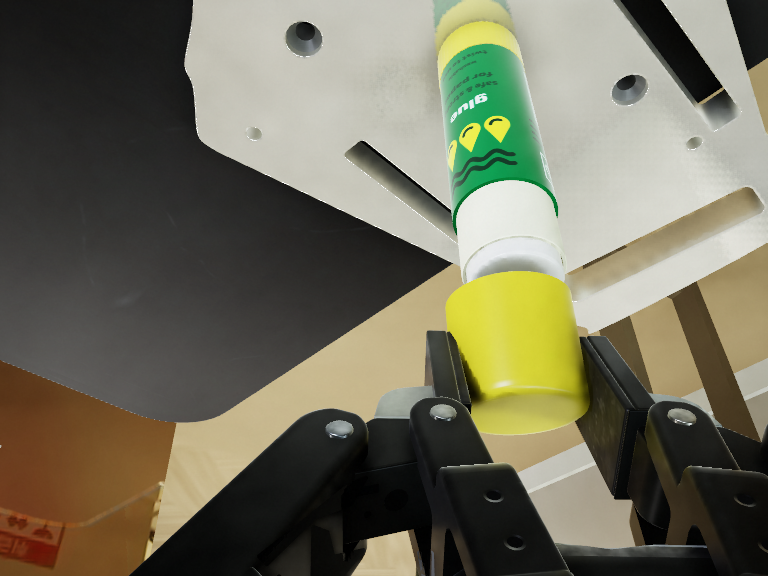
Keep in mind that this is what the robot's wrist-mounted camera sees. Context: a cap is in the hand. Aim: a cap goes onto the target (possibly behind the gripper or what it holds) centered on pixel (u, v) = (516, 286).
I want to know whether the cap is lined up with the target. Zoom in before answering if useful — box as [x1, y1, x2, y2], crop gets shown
[320, 190, 620, 490]
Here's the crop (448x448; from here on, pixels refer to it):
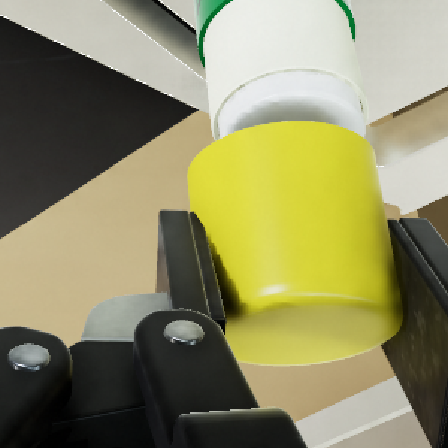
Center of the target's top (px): (293, 144)
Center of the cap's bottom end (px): (280, 169)
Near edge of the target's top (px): (285, 95)
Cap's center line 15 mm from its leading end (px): (290, 250)
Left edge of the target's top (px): (221, 155)
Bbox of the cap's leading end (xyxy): [187, 119, 375, 211]
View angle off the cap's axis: 61°
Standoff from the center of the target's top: 4.9 mm
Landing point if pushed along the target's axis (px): (276, 147)

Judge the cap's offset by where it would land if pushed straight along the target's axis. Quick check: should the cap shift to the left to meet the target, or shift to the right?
It should shift to the right.

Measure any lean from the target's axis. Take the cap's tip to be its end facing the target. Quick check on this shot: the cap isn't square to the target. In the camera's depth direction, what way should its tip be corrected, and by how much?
Away from the camera, 10°

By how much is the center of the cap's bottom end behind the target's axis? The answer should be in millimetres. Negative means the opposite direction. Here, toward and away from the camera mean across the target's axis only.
+0.2
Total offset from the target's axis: 2.8 mm
